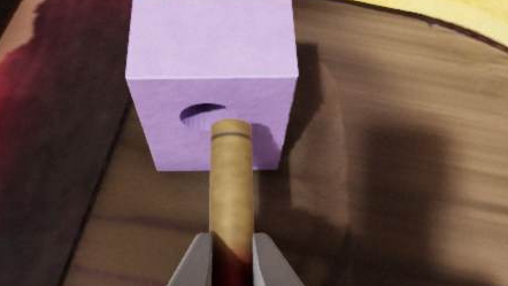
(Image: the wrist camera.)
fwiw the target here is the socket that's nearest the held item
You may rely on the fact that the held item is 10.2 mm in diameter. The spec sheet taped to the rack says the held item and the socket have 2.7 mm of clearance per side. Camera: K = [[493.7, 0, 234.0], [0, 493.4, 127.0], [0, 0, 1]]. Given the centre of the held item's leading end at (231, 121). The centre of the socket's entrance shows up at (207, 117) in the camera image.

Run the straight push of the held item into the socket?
Not yet. Swing the held item's tail end 4 degrees nearer to the camera, pivoting on its leading end. Move the held item 6 mm to the left and 11 mm further from the camera. Then guide it straight in.
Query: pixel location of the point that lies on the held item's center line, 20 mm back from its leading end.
(231, 199)
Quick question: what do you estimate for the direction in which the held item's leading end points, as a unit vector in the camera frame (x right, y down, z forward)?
[-0.01, -0.91, 0.40]
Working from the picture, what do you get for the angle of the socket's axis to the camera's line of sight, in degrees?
61
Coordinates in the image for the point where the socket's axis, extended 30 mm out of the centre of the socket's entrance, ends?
(206, 222)
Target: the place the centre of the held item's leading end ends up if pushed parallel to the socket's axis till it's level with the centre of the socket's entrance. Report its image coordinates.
(230, 96)
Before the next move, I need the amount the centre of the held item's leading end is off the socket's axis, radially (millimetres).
13
